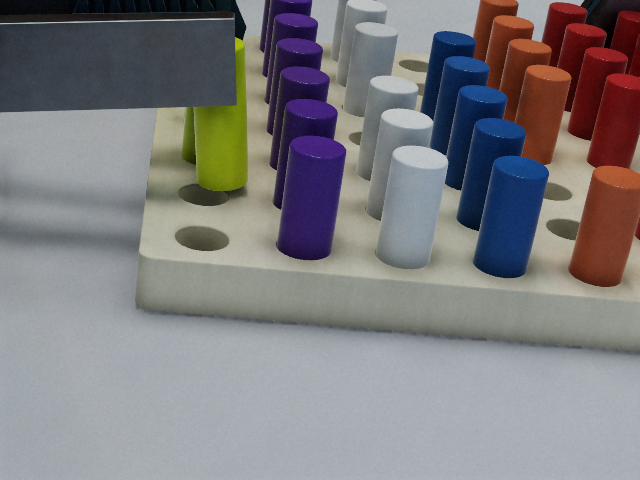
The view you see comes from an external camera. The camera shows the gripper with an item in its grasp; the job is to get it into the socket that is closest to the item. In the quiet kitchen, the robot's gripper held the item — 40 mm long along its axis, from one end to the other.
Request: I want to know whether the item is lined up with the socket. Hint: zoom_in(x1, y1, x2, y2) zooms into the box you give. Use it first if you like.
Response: zoom_in(130, 80, 280, 230)
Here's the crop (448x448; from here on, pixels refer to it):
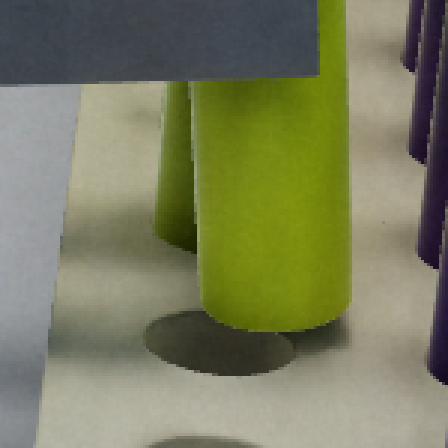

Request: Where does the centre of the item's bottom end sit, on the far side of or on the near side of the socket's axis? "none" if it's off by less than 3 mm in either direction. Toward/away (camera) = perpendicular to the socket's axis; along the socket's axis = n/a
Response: Far side

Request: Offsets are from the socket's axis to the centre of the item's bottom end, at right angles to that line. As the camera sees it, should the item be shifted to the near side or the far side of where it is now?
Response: the near side

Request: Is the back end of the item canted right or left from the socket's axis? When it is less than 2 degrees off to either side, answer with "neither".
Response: Left

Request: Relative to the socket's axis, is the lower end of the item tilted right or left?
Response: Right

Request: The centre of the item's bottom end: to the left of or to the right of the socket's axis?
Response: Right

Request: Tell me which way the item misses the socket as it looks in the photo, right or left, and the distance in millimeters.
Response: Right, 5 millimeters

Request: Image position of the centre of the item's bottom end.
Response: (277,301)

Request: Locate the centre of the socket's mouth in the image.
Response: (220,341)

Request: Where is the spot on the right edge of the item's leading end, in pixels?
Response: (354,300)

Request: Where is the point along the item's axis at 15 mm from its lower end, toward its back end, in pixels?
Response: (271,153)

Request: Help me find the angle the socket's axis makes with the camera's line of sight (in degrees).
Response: 64.9 degrees

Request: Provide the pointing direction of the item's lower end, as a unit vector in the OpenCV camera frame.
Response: [0.00, 0.89, 0.46]
